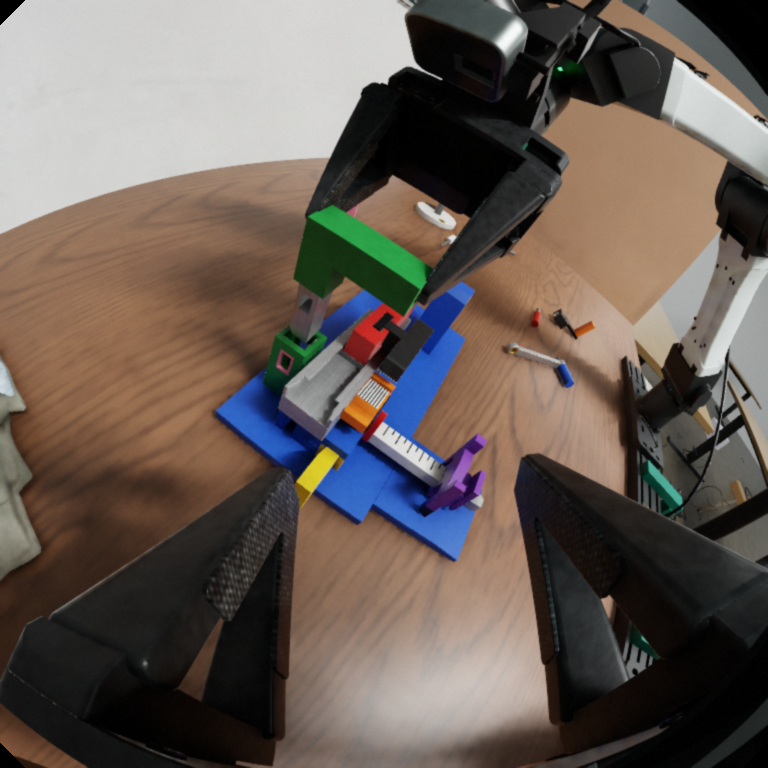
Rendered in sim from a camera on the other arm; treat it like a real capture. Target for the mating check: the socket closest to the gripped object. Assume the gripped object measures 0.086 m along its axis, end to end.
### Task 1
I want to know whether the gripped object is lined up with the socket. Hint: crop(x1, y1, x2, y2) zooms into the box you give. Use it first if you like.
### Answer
crop(250, 250, 370, 370)
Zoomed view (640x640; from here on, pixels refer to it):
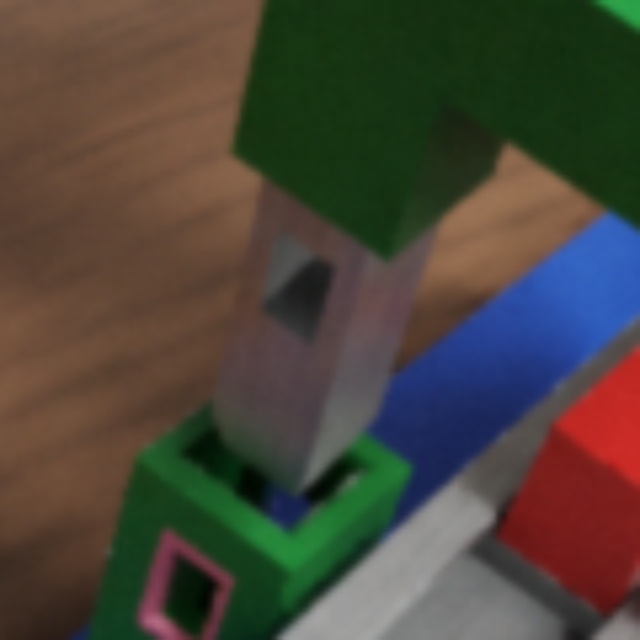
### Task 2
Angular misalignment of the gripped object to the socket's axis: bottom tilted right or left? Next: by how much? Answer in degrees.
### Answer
right, 3°
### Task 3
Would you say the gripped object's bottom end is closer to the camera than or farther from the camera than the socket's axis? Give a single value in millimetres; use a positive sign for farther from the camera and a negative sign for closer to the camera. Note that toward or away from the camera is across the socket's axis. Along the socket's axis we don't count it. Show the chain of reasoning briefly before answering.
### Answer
Bottom at (286, 445), socket at (277, 460)
Gap along the axis ≈ 5.6 mm
Pushed straight in, it lands at (275, 478)
Its miss has a component of 17.8 px closer to the camera
Scale that way ≈ 5.79 px/mm
Offset = 17.8 / 5.79 = 3.1 mm
=> -3.1
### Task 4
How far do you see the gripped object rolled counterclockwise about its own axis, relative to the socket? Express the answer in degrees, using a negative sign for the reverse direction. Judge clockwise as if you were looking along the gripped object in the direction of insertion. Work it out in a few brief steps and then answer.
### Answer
Across its bottom, its midline runs from (249, 417) to (325, 473)
Matched to the socket, that would run from (248, 417) to (325, 473)
So it's rolled about 0°
=> 0
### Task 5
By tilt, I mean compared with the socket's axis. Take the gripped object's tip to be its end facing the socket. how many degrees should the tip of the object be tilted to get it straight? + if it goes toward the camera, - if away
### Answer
+9°
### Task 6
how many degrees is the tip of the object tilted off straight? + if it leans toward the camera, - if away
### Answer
-9°
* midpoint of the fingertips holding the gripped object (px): (609, 43)
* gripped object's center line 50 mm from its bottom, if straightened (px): (417, 102)
